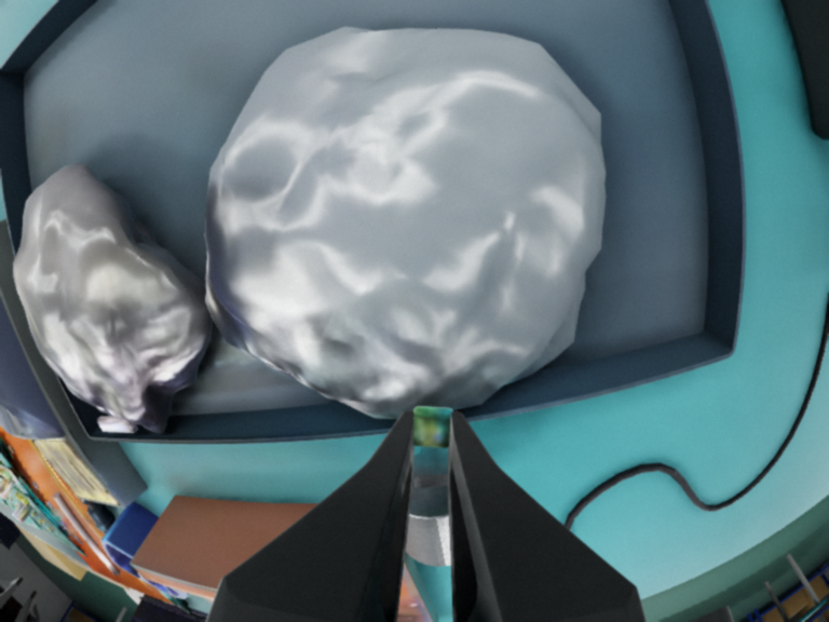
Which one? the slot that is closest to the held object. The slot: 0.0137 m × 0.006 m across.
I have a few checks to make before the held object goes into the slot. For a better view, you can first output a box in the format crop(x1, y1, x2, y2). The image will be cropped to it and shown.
crop(390, 400, 560, 570)
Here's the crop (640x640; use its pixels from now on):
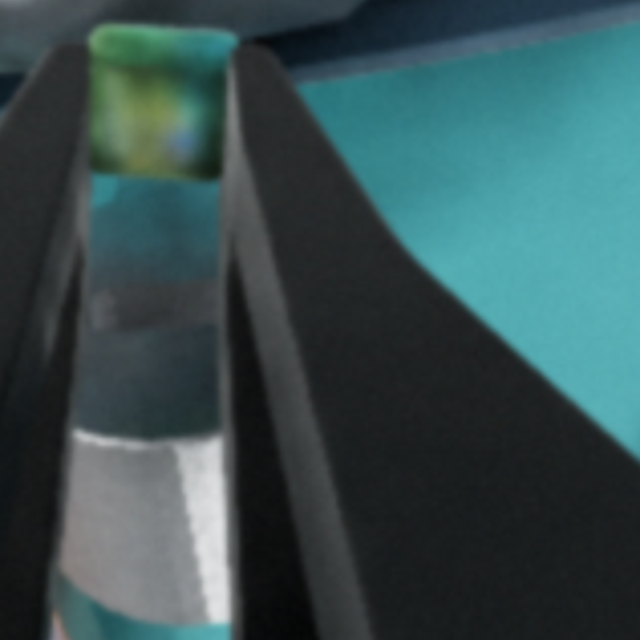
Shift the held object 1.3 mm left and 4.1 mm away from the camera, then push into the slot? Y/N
No. Swing the held object's tail end 11° left, pivoting on its leading end. Then make that move, and slide it straight in.
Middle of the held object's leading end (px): [154, 169]
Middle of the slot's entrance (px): [163, 305]
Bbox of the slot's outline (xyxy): [89, 278, 237, 332]
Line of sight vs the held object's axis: 49°
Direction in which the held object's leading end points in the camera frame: [-0.04, 0.94, 0.34]
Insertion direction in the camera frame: [0.15, 0.93, 0.33]
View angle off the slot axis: 44°
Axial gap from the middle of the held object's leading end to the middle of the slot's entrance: 20.4 mm
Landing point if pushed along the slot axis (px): [182, 333]
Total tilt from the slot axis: 11°
